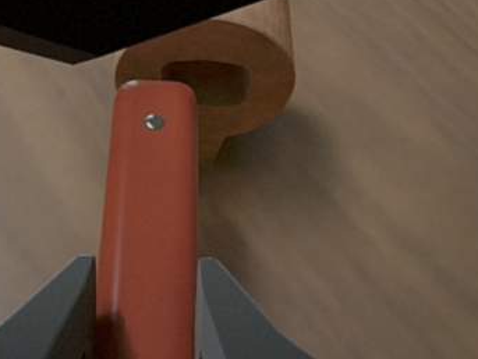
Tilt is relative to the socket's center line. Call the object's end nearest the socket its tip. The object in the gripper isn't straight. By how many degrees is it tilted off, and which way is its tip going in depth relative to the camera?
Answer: 3°, tip away from the camera
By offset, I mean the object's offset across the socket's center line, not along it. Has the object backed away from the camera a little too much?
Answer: No
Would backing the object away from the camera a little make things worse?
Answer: No
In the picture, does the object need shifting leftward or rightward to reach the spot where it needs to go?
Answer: It needs shifting rightward.
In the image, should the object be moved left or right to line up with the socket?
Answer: Right
